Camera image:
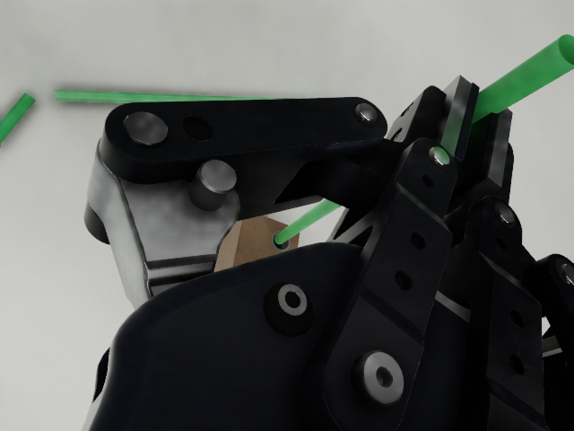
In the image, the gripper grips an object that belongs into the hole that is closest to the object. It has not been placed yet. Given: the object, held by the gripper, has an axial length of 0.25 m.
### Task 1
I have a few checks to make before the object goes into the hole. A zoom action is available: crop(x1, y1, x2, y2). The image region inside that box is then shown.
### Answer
crop(240, 200, 340, 300)
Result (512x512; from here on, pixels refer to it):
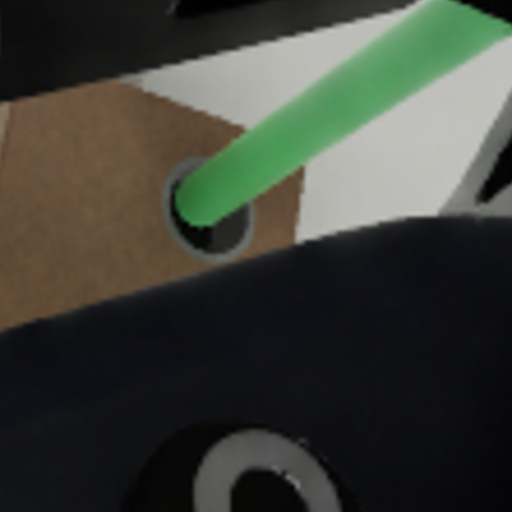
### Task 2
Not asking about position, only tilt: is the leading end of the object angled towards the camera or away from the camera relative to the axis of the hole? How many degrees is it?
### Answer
14.7 degrees away
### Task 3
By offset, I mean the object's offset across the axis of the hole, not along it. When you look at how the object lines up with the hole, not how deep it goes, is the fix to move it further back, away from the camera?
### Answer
Yes
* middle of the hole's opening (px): (209, 209)
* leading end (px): (200, 200)
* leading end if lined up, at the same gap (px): (217, 205)
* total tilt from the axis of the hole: 15.0 degrees
